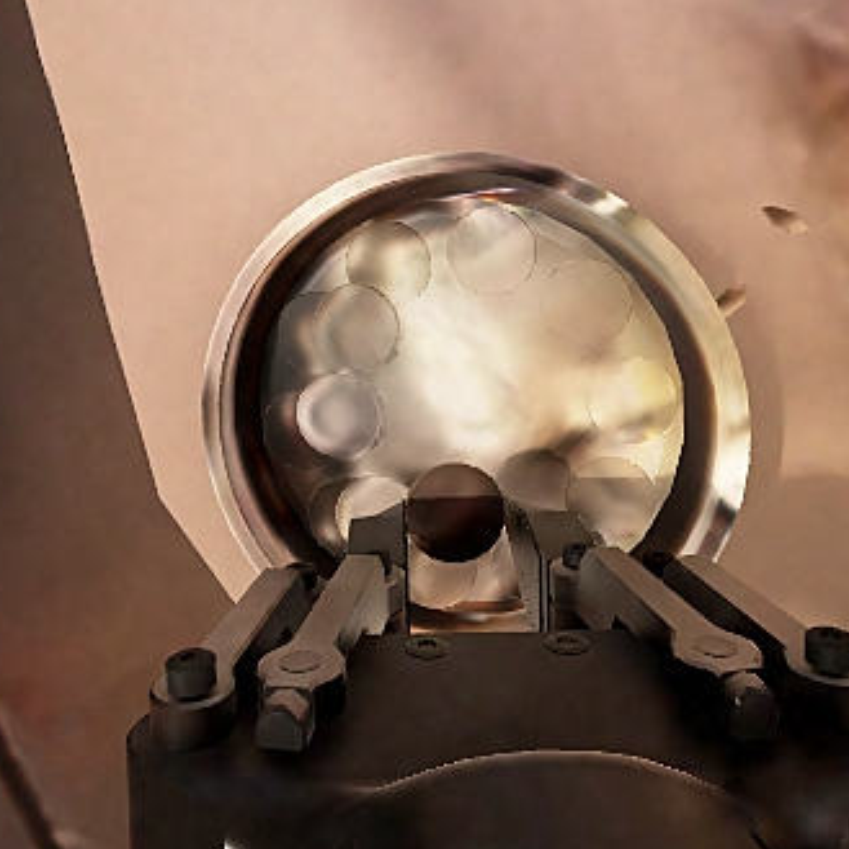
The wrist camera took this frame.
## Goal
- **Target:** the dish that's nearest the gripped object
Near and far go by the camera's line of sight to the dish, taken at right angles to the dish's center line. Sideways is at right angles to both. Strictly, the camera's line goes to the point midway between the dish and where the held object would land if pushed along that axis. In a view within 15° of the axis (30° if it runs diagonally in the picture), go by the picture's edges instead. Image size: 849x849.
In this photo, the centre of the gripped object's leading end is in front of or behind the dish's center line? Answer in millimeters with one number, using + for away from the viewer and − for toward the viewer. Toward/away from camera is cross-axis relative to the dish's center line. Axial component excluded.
10.7

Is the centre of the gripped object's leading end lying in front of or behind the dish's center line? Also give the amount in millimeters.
10.7 mm behind

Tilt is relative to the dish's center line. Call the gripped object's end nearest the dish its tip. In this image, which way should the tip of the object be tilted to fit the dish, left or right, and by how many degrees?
Right, 10 degrees

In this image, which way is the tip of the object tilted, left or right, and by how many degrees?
Left, 10 degrees

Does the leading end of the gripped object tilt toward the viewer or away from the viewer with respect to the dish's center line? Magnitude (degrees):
7° away

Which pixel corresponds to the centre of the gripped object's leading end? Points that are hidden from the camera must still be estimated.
(454, 511)

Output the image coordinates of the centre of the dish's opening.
(460, 430)

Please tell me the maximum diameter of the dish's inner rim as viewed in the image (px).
516

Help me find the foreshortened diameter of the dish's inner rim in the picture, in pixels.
489

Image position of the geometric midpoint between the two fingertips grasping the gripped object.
(454, 507)

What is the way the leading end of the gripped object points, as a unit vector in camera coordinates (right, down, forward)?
[-0.02, -0.10, 0.99]

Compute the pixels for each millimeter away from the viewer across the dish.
3.5

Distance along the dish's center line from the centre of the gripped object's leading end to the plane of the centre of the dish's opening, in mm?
26.3 mm

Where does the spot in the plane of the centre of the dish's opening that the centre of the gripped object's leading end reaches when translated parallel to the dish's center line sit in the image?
(468, 475)

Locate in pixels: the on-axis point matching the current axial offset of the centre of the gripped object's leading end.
(445, 461)
